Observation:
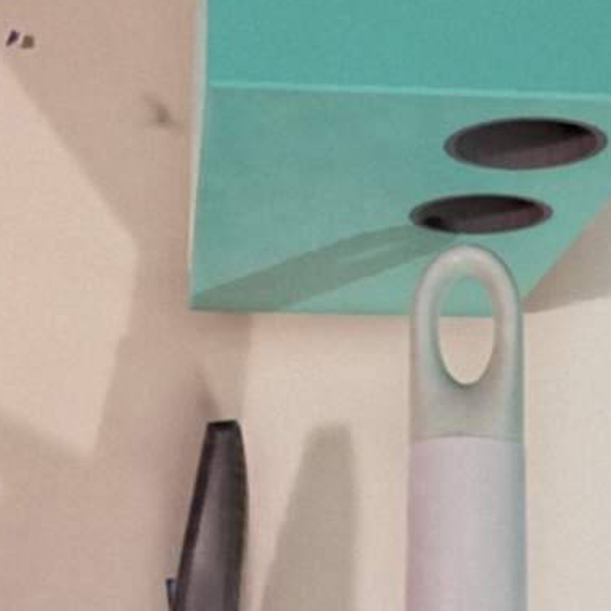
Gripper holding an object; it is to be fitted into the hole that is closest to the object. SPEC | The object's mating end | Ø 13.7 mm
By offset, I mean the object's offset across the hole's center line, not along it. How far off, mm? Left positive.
1.8 mm

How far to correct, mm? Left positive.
-1.8 mm

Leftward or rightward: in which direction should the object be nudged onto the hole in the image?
Rightward

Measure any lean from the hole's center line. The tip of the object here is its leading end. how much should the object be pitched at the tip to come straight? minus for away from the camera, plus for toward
+4°

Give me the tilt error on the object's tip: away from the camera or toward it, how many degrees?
Away from the camera, 4°
